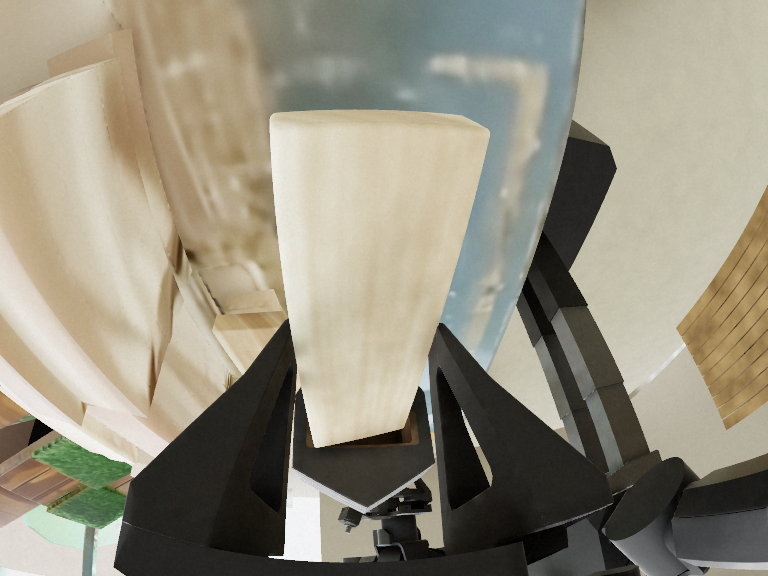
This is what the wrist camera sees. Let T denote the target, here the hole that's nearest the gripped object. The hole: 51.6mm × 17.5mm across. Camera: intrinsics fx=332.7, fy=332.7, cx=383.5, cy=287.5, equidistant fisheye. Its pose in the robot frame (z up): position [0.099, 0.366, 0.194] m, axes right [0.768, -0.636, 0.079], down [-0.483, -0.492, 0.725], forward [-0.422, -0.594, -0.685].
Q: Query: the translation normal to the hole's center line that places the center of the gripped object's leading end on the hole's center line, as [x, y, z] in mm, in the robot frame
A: [1.9, -1.9, 0.4]
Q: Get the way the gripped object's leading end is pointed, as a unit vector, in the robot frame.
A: [-0.71, -0.70, 0.08]
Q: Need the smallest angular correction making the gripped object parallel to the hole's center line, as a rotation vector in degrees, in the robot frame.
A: [3, -3, 0]
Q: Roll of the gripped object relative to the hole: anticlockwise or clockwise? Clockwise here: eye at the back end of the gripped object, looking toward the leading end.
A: Anticlockwise
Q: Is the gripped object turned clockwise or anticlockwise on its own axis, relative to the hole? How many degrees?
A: Anticlockwise, 13°
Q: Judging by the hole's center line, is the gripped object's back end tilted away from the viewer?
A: Yes
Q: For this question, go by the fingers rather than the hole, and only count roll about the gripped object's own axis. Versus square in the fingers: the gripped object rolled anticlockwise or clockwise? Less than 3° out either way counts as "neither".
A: Anticlockwise
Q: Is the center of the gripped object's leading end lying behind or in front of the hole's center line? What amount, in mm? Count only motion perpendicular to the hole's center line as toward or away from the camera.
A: 0 mm
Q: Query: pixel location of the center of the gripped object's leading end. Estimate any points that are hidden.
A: (357, 427)
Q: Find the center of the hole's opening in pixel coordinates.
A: (362, 429)
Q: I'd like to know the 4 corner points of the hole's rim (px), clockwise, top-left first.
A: (313, 414), (408, 412), (412, 442), (313, 445)
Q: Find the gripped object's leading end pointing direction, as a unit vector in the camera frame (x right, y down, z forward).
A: [-0.09, 0.74, 0.66]
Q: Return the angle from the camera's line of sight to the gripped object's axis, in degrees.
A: 24°
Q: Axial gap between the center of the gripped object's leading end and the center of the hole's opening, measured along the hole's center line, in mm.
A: 2 mm
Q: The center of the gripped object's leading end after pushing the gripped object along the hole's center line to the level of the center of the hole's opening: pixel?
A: (357, 428)
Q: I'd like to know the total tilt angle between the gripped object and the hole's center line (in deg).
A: 4°
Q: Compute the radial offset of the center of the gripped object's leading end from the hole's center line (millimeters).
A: 3 mm
